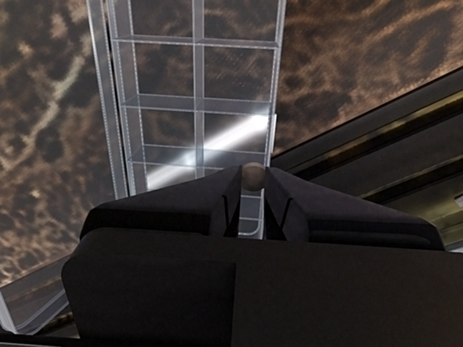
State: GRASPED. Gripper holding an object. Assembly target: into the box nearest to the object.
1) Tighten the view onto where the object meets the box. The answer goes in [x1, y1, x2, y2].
[160, 70, 340, 250]
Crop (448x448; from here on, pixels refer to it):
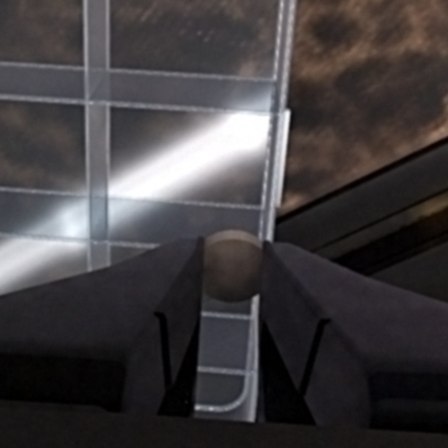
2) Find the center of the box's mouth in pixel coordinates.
(179, 180)
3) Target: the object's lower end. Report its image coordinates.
(232, 258)
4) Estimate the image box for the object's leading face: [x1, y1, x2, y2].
[194, 226, 270, 288]
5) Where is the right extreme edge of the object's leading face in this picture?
(269, 262)
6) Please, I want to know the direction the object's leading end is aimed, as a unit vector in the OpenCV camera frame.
[0.04, -0.57, 0.82]
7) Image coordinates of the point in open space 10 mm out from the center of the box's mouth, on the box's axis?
(173, 205)
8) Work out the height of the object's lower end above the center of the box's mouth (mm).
11.2 mm
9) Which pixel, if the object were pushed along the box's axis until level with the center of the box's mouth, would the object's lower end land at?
(234, 227)
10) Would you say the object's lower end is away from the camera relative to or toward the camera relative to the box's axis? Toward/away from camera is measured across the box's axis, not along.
Away
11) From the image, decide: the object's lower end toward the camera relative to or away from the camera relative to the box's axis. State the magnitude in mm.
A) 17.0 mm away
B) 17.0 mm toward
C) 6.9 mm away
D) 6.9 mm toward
C
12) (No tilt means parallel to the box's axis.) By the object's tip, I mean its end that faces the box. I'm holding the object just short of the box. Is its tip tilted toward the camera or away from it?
Toward the camera.
